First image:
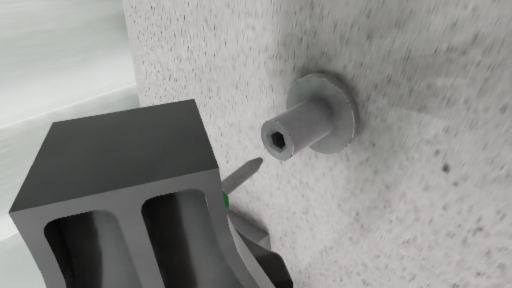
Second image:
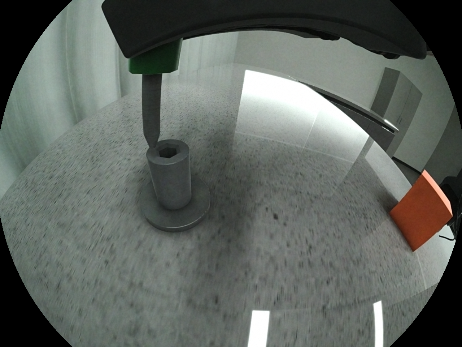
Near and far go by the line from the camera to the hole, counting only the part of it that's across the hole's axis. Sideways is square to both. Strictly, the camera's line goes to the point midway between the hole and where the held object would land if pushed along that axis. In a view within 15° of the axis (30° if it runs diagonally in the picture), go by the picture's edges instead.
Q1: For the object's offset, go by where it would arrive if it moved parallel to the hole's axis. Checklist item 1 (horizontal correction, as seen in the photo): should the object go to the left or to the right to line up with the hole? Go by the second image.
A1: Right

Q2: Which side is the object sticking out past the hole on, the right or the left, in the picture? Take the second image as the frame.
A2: left

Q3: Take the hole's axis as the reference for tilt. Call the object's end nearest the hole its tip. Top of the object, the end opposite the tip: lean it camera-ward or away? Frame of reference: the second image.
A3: Away

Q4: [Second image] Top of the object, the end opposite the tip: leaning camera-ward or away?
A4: Camera-ward

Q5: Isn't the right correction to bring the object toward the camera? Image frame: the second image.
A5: No

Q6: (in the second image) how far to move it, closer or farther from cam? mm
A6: farther, 6.8 mm

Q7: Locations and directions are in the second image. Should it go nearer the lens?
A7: No

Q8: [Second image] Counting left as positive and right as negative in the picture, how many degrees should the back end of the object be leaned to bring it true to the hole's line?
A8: 4°
